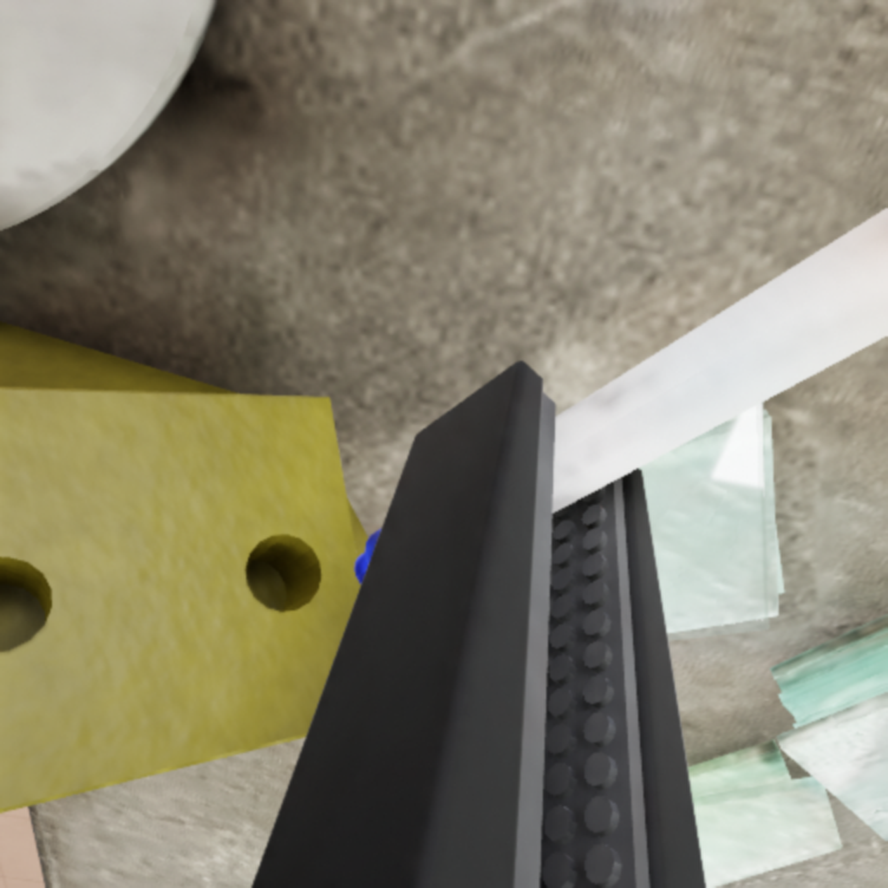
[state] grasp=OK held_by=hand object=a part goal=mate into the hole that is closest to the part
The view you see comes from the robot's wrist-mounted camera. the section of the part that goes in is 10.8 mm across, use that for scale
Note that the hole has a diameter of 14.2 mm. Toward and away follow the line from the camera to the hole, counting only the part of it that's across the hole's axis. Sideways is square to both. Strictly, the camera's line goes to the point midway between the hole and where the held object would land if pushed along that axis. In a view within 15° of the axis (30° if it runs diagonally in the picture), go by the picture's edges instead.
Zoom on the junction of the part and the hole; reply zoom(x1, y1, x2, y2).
zoom(190, 460, 460, 730)
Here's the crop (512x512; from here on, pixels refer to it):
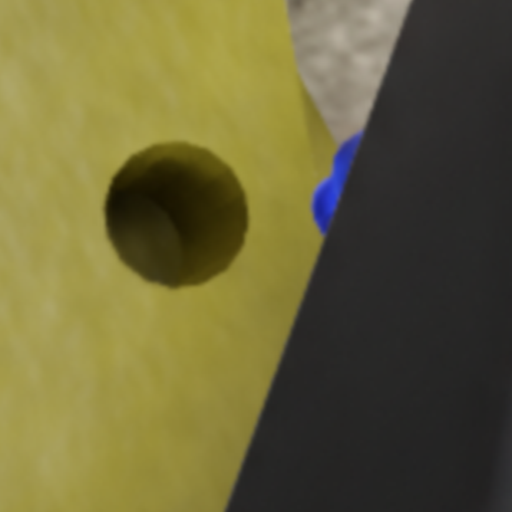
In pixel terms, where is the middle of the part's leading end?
(341, 213)
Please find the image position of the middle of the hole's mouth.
(178, 213)
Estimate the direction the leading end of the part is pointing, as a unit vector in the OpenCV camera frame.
[-0.68, 0.47, 0.56]
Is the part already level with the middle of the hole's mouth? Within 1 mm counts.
no
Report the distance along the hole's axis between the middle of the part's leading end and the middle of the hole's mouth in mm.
20 mm
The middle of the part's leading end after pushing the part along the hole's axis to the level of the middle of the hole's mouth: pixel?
(258, 257)
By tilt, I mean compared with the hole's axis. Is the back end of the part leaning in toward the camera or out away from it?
away
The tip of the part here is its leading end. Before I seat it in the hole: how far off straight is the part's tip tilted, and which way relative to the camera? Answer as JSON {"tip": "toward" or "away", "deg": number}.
{"tip": "toward", "deg": 18}
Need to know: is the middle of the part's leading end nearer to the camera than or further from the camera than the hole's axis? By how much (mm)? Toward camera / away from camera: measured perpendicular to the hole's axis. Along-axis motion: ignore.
5 mm further
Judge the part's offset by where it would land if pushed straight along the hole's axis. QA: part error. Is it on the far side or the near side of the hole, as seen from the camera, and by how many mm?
Far side, 5 mm
